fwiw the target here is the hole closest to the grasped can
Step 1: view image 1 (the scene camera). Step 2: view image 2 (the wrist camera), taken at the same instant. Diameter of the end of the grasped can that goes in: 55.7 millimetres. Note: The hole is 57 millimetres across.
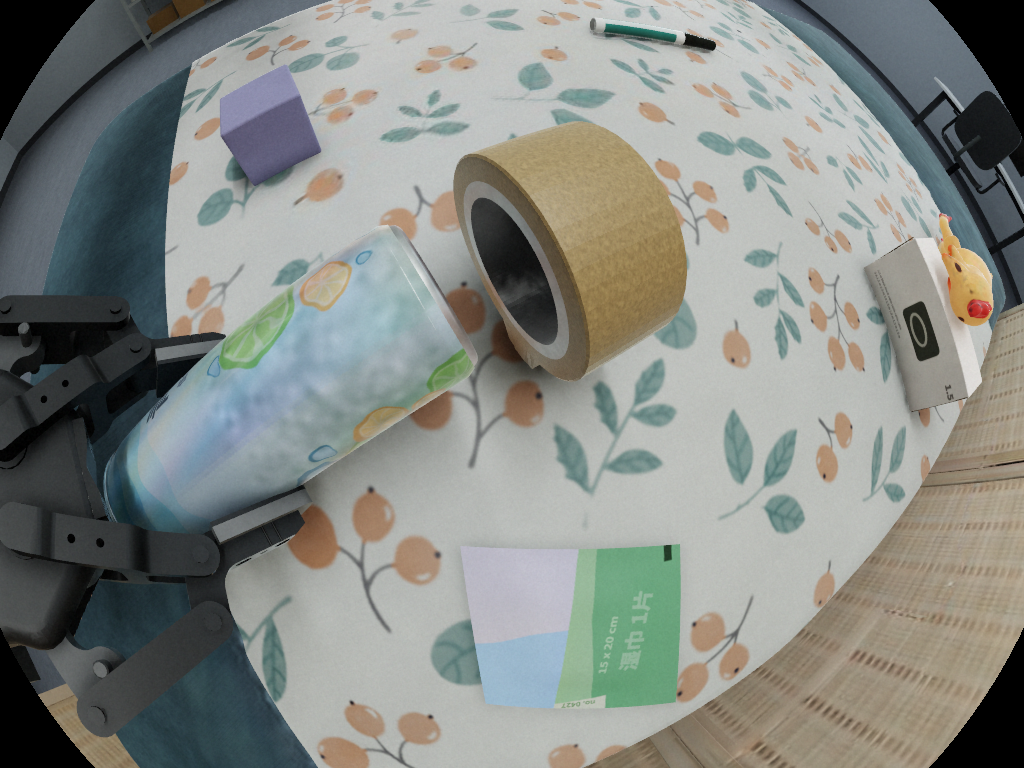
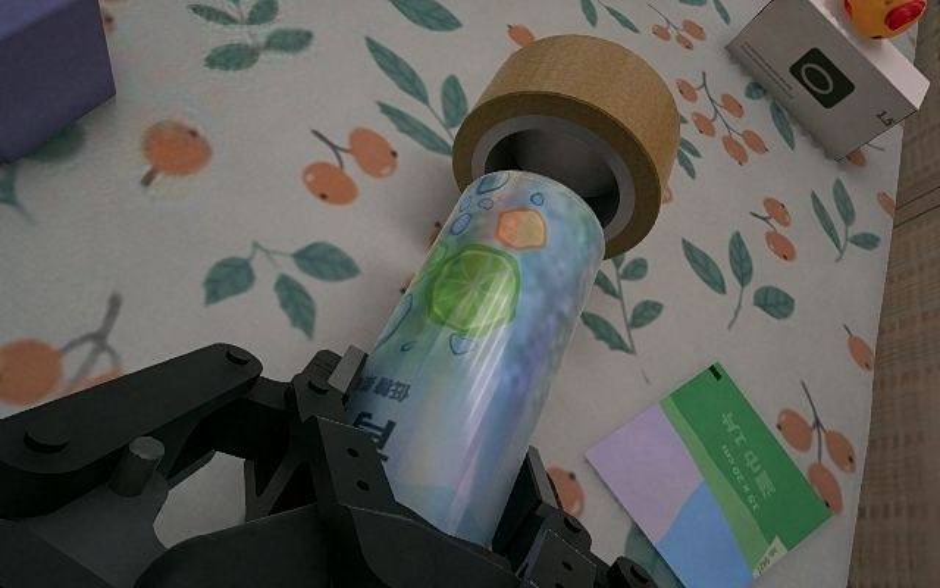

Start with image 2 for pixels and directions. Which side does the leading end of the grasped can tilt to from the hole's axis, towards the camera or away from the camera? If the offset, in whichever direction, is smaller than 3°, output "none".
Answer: towards
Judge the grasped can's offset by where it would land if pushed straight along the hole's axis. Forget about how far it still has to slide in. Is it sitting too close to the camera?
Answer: Yes
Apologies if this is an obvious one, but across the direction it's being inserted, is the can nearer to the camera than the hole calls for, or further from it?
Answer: nearer
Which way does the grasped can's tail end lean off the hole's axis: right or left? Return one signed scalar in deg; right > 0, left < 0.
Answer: 0
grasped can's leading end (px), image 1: (438, 291)
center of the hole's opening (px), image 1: (510, 273)
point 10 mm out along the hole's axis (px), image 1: (485, 285)
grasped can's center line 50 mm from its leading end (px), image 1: (310, 376)
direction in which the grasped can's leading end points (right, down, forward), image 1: [0.84, -0.53, 0.08]
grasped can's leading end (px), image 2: (535, 219)
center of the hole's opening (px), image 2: (549, 189)
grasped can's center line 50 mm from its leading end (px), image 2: (481, 332)
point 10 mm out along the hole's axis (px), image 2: (541, 205)
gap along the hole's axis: 26.3 mm
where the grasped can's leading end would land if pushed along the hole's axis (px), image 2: (557, 174)
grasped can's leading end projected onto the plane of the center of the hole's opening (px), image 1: (509, 256)
